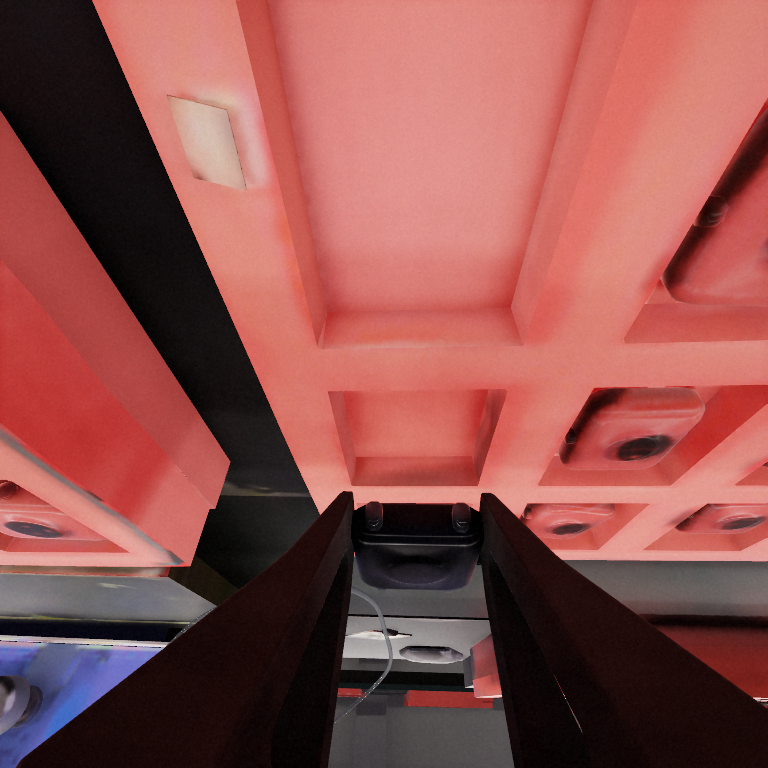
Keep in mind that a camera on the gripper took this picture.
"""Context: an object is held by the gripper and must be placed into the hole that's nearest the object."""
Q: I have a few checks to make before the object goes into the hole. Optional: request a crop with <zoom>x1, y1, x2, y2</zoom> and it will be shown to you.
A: <zoom>300, 280, 620, 600</zoom>
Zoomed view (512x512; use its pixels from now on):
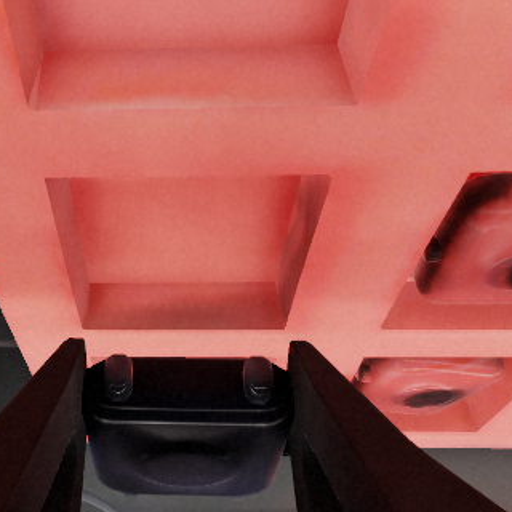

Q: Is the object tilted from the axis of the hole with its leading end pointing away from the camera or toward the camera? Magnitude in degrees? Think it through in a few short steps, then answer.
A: If it were straight, the object would be seen about 72° from end-on
It's seen about 66° from end-on
Its rear end leans 72 - 66 = 6° toward the camera, so its leading end points away from the camera
Answer: Away, 6 degrees

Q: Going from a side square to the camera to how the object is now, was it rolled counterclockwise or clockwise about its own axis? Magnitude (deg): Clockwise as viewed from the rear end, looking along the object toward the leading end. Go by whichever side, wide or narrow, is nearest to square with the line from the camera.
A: Clockwise, 1 degree

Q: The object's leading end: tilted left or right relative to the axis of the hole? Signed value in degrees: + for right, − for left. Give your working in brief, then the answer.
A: Leading end at (184, 409)
10 mm back along its center line: (185, 467)
If it were straight, that would be at (186, 469)
The difference has a component of 0.3 px left
At about 5.87 px/mm, that's 0.3 / 5.87 = 0.1 mm
Its rear end leans asin(0.1 / 10) = 1° that way, so its leading end points right
Answer: 1

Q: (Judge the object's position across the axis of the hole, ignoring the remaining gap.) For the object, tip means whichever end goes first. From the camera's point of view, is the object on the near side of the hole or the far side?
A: The far side.

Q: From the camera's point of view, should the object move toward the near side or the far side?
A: Toward the near side.
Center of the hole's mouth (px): (183, 266)
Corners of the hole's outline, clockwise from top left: (41, 175), (334, 172), (285, 330), (81, 330)
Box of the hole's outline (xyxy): [41, 172, 334, 330]
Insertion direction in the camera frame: [0.02, -0.78, 0.63]
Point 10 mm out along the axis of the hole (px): (185, 311)
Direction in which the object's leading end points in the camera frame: [0.04, -0.72, 0.70]
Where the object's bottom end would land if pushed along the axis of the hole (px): (181, 275)
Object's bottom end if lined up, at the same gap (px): (187, 402)
